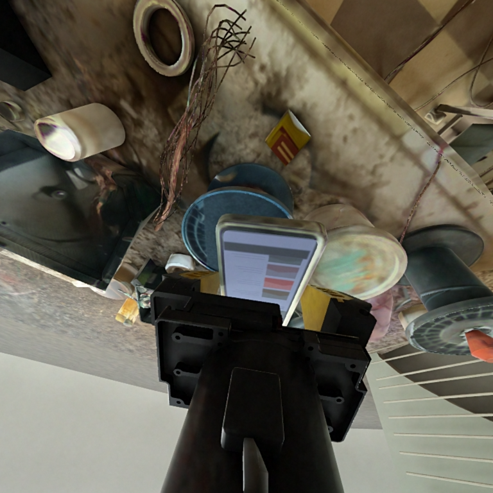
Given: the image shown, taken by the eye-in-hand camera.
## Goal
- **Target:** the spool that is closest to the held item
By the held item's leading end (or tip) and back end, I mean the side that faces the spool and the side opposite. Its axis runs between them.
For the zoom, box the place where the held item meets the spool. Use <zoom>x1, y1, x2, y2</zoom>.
<zoom>150, 100, 450, 400</zoom>
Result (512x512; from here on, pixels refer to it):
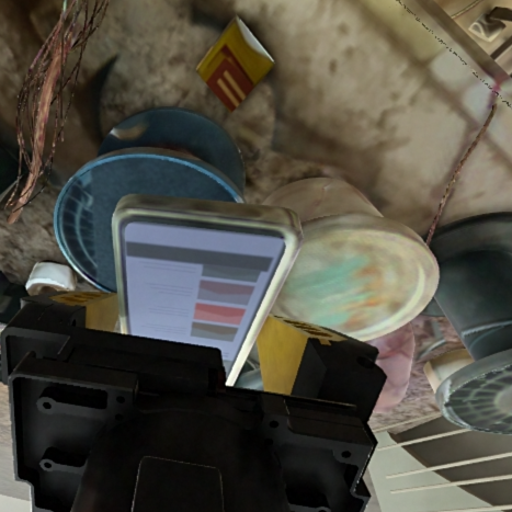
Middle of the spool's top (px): (151, 243)
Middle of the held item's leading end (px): (187, 310)
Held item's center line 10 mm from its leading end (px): (186, 325)
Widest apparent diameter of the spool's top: 191 px
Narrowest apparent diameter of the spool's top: 142 px
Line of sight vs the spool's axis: 43°
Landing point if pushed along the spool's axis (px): (191, 263)

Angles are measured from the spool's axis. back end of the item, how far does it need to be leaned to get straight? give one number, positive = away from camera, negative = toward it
-4°

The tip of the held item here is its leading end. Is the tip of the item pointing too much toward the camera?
Yes

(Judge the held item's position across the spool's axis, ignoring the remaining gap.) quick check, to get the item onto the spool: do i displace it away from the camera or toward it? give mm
toward the camera, 13.6 mm
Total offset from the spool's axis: 31.9 mm
